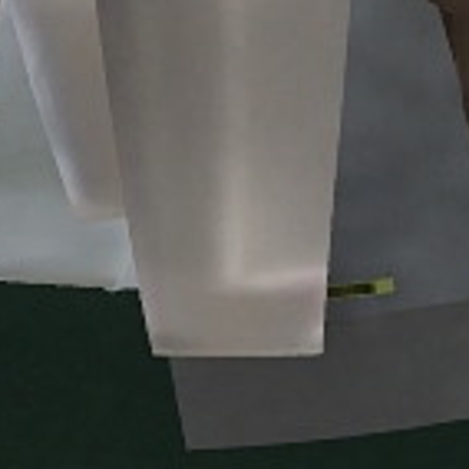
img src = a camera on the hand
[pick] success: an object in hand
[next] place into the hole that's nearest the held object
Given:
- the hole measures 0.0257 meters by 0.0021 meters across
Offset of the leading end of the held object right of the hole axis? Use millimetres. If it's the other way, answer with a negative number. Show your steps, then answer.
Leading end at (237, 354), hole at (293, 296)
Gap along the axis ≈ 2.5 mm
Pushed straight in, it lands at (237, 361)
Its miss has a component of 57.0 px left
Scale that way ≈ 6.58 px/mm
Offset = 57.0 / 6.58 = 8.7 mm
Answer: -8.7
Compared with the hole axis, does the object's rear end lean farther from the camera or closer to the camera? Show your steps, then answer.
If it were straight, the object would be seen about 27° from end-on
It's seen about 24° from end-on
Its rear end leans 27 - 24 = 3° closer to the camera, so its leading end points farther from the camera
Answer: closer
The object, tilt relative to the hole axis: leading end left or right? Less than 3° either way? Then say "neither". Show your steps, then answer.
Leading end at (237, 354)
50 mm back along its center line: (221, 174)
If it were straight, that would be at (223, 155)
The difference has a component of 1.4 px left
At about 9.07 px/mm, that's 1.4 / 9.07 = 0.2 mm
Its rear end leans asin(0.2 / 50) = 0° that way
Answer: neither
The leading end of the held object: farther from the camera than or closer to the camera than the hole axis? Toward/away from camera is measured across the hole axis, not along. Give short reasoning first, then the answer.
Leading end at (237, 354), hole at (293, 296)
Gap along the axis ≈ 2.5 mm
Pushed straight in, it lands at (237, 361)
Its miss has a component of 63.0 px closer to the camera
Scale that way ≈ 5.35 px/mm
Offset = 63.0 / 5.35 = 11.8 mm
Answer: closer
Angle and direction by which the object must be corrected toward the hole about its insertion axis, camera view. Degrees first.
6° counterclockwise
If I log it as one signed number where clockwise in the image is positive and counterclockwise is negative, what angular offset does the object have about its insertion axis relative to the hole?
6°
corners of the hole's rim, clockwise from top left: (211, 297), (373, 281), (375, 292), (211, 308)
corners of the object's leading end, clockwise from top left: (154, 347), (321, 350), (321, 357), (153, 354)
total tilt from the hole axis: 3°
